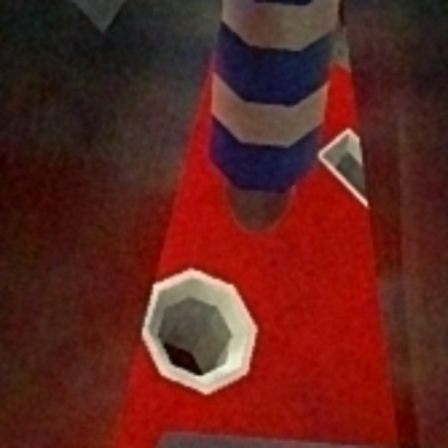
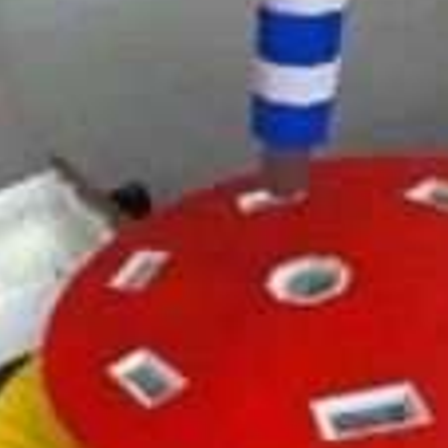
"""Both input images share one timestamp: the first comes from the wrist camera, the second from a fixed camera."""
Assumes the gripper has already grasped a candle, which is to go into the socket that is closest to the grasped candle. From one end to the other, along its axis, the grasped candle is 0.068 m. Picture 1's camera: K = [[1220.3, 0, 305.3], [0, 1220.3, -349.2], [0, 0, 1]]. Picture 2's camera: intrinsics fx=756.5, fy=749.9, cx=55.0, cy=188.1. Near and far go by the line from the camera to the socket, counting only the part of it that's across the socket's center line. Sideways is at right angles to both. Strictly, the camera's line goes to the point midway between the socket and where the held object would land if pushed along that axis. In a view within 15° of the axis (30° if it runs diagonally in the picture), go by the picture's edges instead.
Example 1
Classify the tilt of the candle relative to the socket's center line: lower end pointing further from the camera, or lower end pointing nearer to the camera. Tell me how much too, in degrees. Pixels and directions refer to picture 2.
5 degrees further

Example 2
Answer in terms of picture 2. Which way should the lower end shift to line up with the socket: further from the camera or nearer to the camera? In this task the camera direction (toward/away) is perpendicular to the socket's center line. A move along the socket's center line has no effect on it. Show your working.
Picture 2: lower end at [282, 191], socket at [307, 278]
Picture 1: lower end at [256, 212], socket at [199, 328]
Let g be the gap along the axis, d the offset away from picture 2's camera, and s the offset to the right in picture 2
s ≈ -0.8 mm
In picture 2 it looks 15.3 mm out along the axis: 0.84 g + 0.55 d = 15.3
In picture 1 it looks 13.3 mm out along the axis: 0.56 g - 0.66 d - 0.5 s = 13.3
Solving: g = 19.9 mm, d = -2.6 mm
Answer: further

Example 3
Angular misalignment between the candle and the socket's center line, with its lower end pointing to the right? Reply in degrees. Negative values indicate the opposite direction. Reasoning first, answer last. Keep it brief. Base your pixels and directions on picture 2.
Lower end at [282, 191]
30 mm back along its center line: [300, 21]
If it were straight, that would be at [245, 24]
The difference has a component of 54.0 px to the right
At about 6.88 px/mm, that's 54.0 / 6.88 = 7.8 mm
Its top leans asin(7.8 / 30) = 15° that way, so its lower end points to the left
Answer: -15
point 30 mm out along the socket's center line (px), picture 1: [285, 178]
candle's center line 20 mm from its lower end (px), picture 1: [269, 91]
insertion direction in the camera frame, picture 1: [-0.35, 0.81, 0.47]
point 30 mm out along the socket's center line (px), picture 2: [274, 131]
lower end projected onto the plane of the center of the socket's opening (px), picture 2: [304, 287]
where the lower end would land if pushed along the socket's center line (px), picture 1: [202, 308]

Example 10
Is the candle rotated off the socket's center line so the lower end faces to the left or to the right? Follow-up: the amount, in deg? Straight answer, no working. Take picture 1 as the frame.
15 degrees right

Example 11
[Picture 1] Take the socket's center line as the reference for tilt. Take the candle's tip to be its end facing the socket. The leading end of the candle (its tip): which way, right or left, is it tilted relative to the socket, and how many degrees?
Right, 15°
